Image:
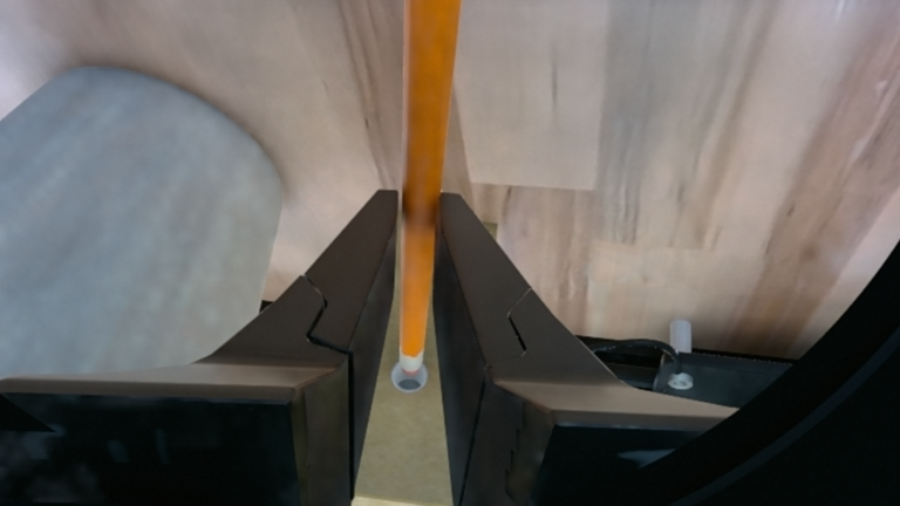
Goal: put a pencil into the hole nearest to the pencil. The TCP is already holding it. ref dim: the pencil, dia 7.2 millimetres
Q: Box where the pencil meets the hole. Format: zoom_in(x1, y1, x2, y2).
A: zoom_in(330, 290, 450, 410)
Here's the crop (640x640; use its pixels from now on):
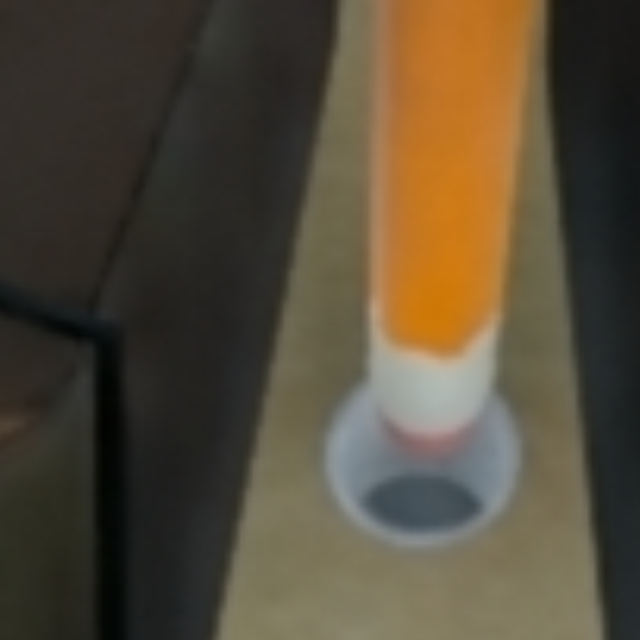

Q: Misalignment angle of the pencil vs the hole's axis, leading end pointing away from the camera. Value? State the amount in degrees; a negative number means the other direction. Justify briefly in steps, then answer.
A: Leading end at (428, 408)
50 mm back along its center line: (449, 76)
If it were straight, that would be at (448, 3)
The difference has a component of 72.1 px nearer to the camera
At about 18.39 px/mm, that's 72.1 / 18.39 = 3.9 mm
Its tail end leans asin(3.9 / 50) = 4° that way, so its leading end points further from the camera
Answer: 4

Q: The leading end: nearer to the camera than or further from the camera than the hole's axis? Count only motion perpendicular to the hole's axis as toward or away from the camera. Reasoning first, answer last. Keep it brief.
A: Leading end at (428, 408), hole at (423, 452)
Gap along the axis ≈ 2.8 mm
Pushed straight in, it lands at (427, 426)
Its miss has a component of 26.5 px further from the camera
Scale that way ≈ 15.49 px/mm
Offset = 26.5 / 15.49 = 1.7 mm
Answer: further

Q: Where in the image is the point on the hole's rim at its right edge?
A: (509, 456)

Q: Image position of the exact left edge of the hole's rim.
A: (336, 449)

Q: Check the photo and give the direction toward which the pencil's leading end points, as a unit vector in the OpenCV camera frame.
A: [-0.07, 0.47, 0.88]

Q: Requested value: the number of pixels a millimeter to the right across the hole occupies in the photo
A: 16.5

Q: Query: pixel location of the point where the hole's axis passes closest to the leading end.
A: (423, 435)
